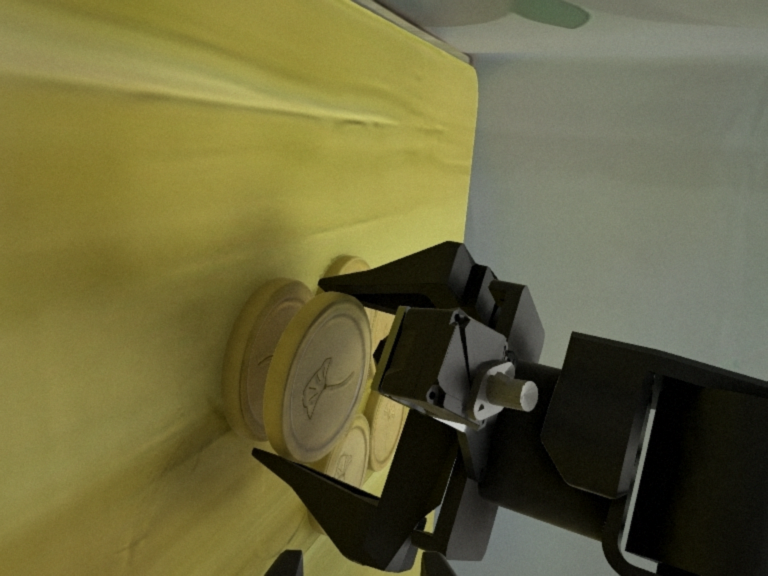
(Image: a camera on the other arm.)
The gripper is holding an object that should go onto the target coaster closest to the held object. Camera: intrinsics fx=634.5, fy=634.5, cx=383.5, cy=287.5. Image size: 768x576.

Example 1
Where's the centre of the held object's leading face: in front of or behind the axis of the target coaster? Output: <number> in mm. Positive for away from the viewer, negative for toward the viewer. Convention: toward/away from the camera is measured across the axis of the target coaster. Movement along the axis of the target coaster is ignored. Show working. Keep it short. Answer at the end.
Leading end at [314, 374], target coaster at [284, 360]
Gap along the axis ≈ 20.0 mm
Pushed straight on, it lands at [277, 366]
Its miss has a component of 5.5 px toward the viewer
Scale that way ≈ 0.97 px/mm
Offset = 5.5 / 0.97 = 5.7 mm
Final answer: -5.7

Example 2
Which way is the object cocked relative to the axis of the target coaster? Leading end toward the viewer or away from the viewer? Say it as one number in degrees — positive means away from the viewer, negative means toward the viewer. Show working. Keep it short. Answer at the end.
If it were straight, the object would be seen about 66° from end-on
It's seen about 61° from end-on
Its rear end leans 66 - 61 = 5° toward the viewer, so its leading end points away from the viewer
Final answer: 5

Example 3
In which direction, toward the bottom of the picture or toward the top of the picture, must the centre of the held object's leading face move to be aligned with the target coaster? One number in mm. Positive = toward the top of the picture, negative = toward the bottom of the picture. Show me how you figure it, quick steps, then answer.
Leading end at [314, 374], target coaster at [284, 360]
Gap along the axis ≈ 20.0 mm
Pushed straight on, it lands at [277, 366]
Its miss has a component of 7.1 px toward the bottom of the picture
Scale that way ≈ 2.11 px/mm
Offset = 7.1 / 2.11 = 3.4 mm
Final answer: 3.4

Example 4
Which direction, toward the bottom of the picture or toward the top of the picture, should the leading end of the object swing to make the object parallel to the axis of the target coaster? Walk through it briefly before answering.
Leading end at [314, 374]
10 mm back along its center line: [333, 380]
If it were straight, that would be at [334, 378]
The difference has a component of 1.3 px toward the bottom of the picture
At about 2.21 px/mm, that's 1.3 / 2.21 = 0.6 mm
Its rear end leans asin(0.6 / 10) = 3° that way, so its leading end points toward the top of the picture
Final answer: down

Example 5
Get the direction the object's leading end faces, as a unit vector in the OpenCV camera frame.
[-0.89, -0.19, 0.42]
